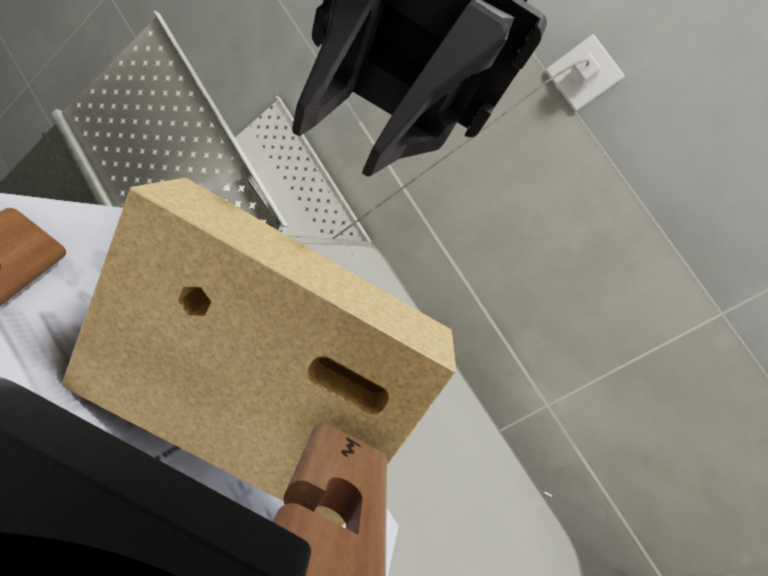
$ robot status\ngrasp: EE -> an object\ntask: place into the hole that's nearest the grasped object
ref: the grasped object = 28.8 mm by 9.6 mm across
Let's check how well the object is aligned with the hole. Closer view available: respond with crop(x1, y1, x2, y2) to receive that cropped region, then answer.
crop(200, 256, 520, 576)
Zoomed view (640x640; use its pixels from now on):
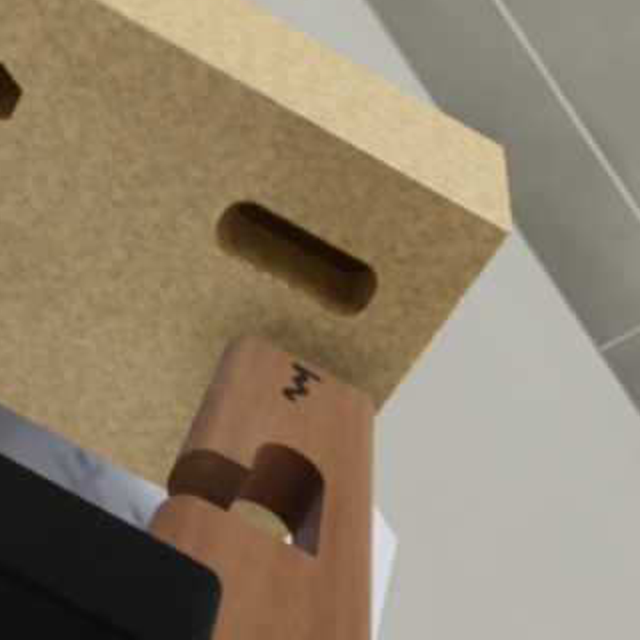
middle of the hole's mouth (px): (296, 259)
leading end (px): (297, 387)
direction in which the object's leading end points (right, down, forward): [0.01, -0.08, 1.00]
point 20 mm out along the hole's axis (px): (274, 324)
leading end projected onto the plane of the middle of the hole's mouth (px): (309, 339)

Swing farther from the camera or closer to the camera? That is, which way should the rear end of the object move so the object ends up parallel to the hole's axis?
farther

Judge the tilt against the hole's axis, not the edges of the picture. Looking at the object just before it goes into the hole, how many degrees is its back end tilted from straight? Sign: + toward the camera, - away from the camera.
+15°

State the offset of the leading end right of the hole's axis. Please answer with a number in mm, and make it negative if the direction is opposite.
6.6

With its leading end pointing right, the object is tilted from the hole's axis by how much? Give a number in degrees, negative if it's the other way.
-1

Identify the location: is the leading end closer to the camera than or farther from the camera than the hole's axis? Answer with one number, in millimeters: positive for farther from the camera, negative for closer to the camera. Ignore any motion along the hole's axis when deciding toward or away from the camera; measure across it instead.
16.0

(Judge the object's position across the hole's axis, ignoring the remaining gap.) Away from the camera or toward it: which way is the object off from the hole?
away

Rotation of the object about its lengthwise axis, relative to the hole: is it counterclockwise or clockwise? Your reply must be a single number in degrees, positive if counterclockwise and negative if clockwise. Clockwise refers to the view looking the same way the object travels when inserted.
2

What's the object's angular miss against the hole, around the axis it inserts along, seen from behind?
2 degrees counterclockwise
